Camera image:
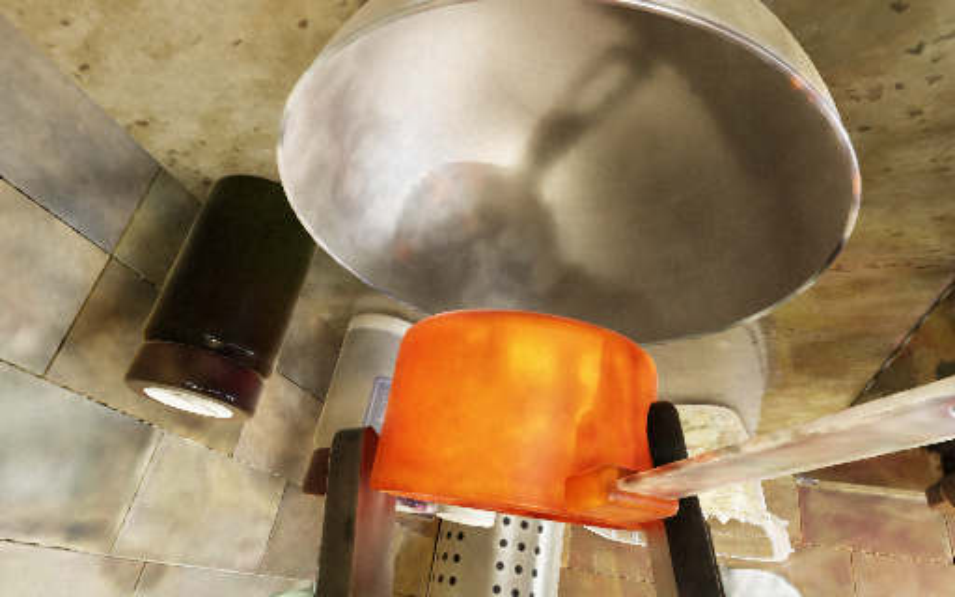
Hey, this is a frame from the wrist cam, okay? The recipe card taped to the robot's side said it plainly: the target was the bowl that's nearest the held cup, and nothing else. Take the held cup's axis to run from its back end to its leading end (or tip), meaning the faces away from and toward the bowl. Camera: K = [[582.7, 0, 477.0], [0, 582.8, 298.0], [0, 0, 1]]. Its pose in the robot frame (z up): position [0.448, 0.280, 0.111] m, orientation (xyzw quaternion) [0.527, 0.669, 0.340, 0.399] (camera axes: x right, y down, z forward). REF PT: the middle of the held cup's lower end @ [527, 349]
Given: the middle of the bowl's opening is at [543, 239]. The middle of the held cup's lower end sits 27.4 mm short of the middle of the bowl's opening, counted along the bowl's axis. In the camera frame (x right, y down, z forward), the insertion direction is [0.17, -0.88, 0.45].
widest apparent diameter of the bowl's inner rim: 571 px
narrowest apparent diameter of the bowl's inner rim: 345 px
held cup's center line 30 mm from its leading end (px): [509, 500]
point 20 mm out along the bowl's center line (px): [531, 317]
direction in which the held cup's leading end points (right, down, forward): [0.14, -0.92, 0.36]
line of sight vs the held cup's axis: 73.3°
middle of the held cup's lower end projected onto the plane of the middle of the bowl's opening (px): [543, 239]
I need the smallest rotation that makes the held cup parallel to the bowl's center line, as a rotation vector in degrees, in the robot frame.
[2, -6, 0]
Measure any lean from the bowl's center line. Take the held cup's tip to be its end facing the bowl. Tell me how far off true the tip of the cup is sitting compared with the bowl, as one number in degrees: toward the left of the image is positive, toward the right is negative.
1.6°
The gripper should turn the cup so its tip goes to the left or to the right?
So the tip goes to the right.
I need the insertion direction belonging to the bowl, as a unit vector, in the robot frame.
[0.00, 0.00, -1.00]
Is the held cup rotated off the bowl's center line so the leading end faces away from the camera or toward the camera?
toward
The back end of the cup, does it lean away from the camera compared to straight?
Yes
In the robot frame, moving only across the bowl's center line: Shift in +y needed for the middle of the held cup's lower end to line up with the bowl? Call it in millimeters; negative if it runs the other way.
0
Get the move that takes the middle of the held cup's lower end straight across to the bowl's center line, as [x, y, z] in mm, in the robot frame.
[-0.3, -0.1, 0.0]
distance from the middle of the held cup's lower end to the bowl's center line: 0 mm
